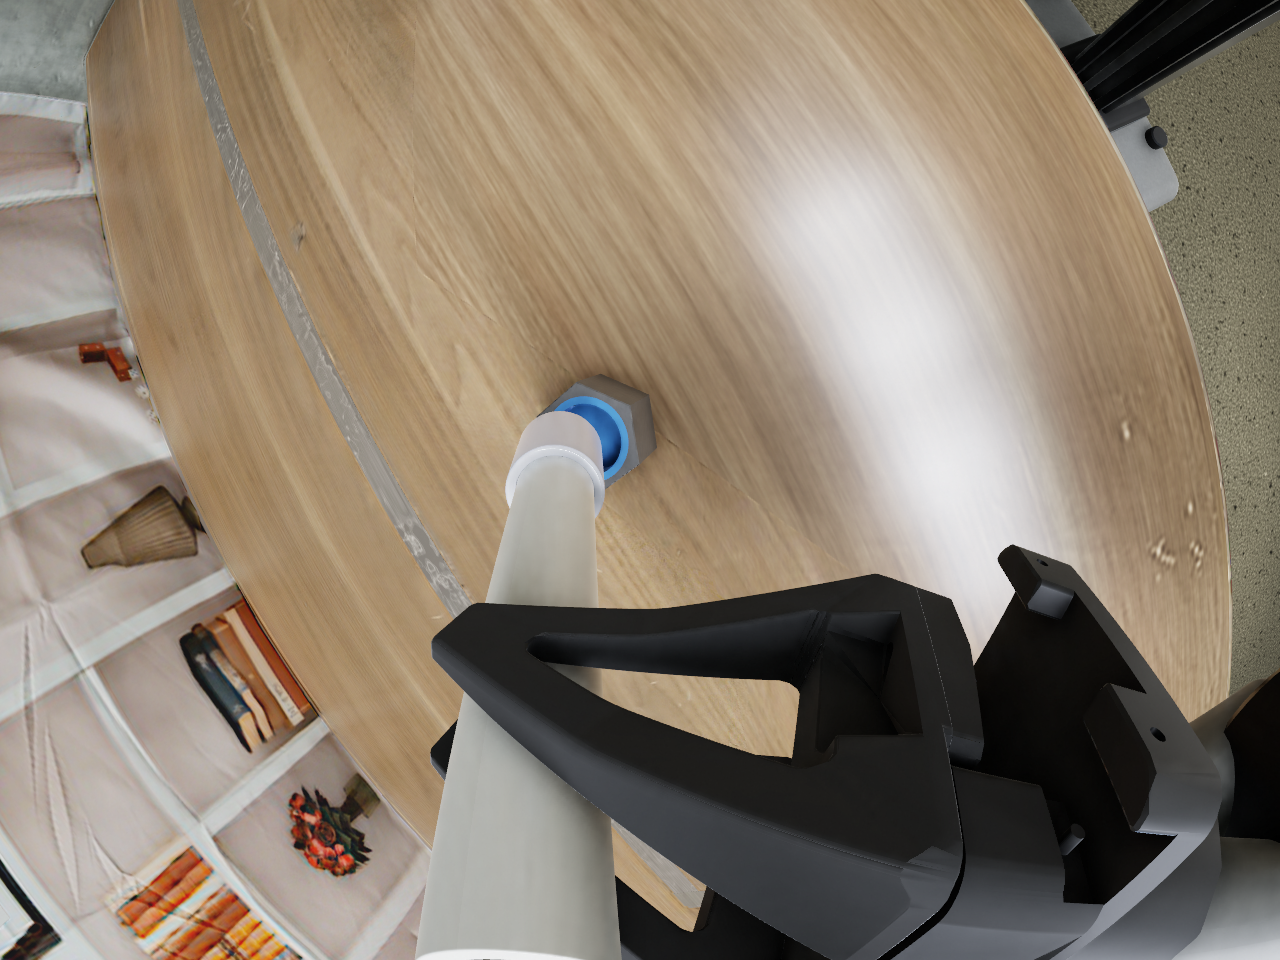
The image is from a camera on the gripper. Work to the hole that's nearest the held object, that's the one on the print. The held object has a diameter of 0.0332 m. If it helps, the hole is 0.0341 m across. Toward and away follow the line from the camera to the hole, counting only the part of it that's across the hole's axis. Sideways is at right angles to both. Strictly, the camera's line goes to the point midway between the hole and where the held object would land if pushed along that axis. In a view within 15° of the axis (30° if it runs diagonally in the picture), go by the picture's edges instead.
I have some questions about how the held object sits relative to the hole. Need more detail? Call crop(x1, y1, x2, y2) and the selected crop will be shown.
crop(150, 140, 660, 650)
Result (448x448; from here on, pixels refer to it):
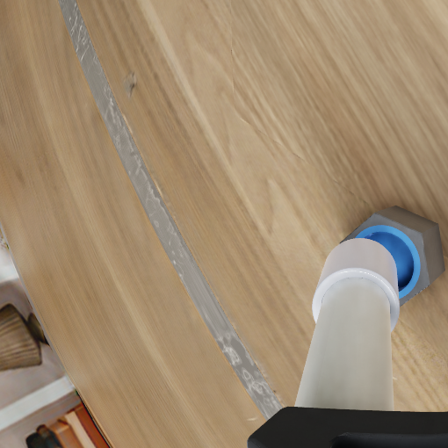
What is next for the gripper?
Tilt the held object's tail end 16° toward the top of the picture and 15° further from the camera, pivoting on its leading end. Move the held object 2.2 mm toward the bottom of the picture and 5.1 mm further from the camera. Then slide it straight in.
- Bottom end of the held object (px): x=360, y=272
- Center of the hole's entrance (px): x=383, y=263
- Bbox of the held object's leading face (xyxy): [324, 237, 396, 305]
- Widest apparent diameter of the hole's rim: 65 px
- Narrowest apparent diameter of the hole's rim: 58 px
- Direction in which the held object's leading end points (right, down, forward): [-0.09, -0.39, 0.92]
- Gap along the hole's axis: 36.2 mm
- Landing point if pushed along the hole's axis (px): x=388, y=255
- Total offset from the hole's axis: 5.5 mm
